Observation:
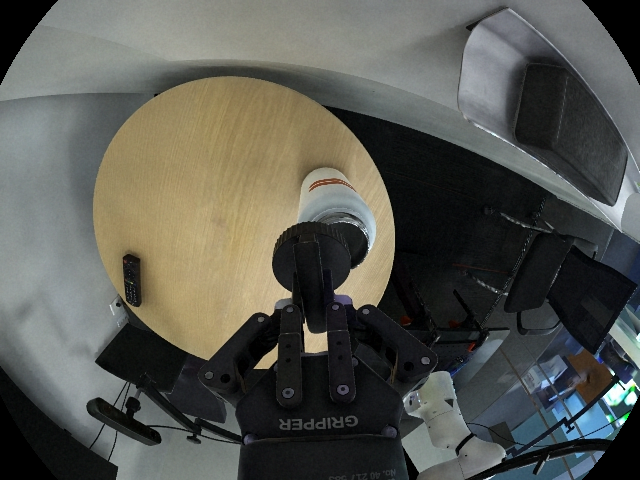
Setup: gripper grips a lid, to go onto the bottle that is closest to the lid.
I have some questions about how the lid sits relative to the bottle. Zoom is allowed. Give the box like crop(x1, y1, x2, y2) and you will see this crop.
crop(240, 170, 420, 350)
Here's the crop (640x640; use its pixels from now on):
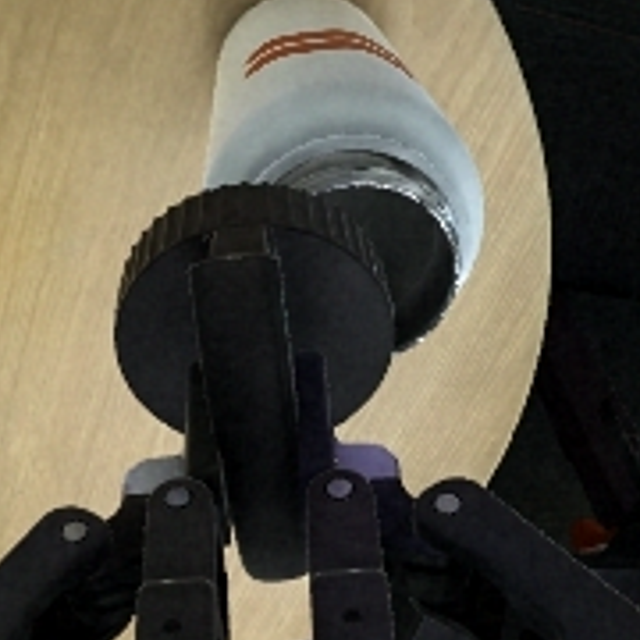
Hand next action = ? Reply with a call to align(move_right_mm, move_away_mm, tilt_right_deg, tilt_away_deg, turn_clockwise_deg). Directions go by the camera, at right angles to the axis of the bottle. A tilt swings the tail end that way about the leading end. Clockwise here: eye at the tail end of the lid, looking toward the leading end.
align(28.6, 6.0, 0, -6, 0)
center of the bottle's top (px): (358, 278)
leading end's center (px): (253, 300)
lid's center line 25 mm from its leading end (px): (255, 360)
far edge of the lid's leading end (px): (271, 400)
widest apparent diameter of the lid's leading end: 265 px
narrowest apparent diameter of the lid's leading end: 220 px
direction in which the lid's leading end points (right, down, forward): [-0.06, -0.52, 0.86]
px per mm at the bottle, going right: 3.6
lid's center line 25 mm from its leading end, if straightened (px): (254, 351)
